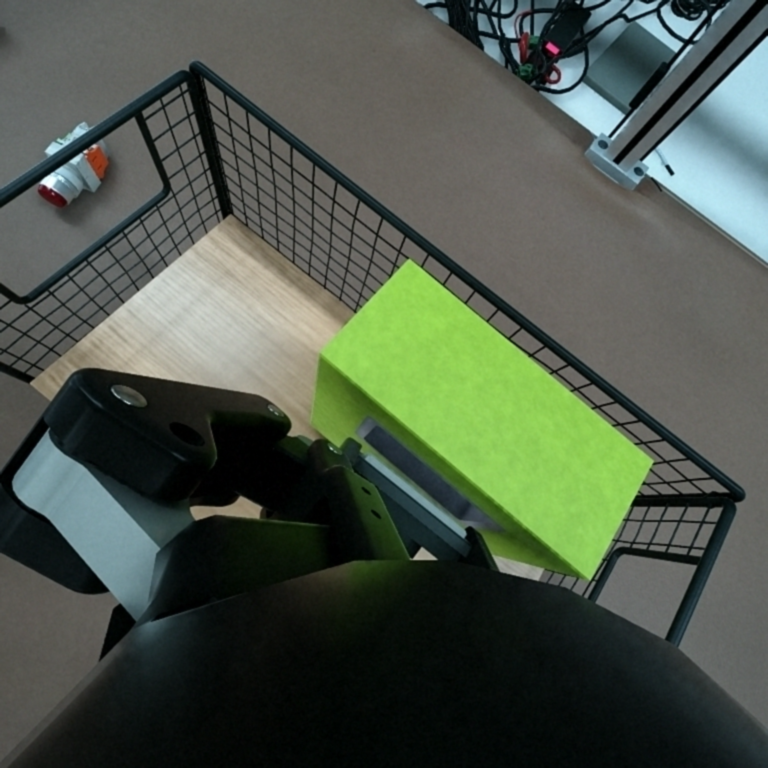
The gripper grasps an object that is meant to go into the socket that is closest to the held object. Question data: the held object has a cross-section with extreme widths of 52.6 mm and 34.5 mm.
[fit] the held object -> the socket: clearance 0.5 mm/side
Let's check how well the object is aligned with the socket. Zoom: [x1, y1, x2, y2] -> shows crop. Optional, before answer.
[340, 370, 570, 600]
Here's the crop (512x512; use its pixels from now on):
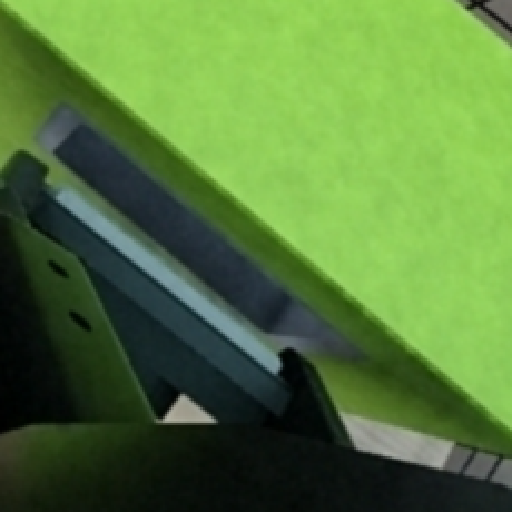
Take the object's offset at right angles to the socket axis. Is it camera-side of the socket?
Yes.
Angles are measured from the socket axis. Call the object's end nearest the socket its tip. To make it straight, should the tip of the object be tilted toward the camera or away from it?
The tip should be tilted 12° away from the camera.
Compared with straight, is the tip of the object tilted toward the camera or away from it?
The tip is tilted 12° toward the camera.
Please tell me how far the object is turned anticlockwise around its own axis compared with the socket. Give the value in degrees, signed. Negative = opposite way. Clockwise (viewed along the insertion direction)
-1
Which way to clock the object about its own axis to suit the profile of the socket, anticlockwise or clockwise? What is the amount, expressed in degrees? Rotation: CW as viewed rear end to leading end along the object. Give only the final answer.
1° anticlockwise
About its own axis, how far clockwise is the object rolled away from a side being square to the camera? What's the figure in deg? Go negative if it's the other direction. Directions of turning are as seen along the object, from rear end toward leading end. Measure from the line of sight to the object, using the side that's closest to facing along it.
12
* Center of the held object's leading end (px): (164, 261)
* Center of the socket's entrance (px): (182, 237)
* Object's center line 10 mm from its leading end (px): (127, 309)
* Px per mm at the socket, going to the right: 5.8
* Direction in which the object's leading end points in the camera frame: [0.62, -0.77, 0.12]
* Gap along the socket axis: 6.1 mm
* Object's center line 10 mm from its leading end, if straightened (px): (128, 309)
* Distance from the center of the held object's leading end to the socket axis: 4.2 mm
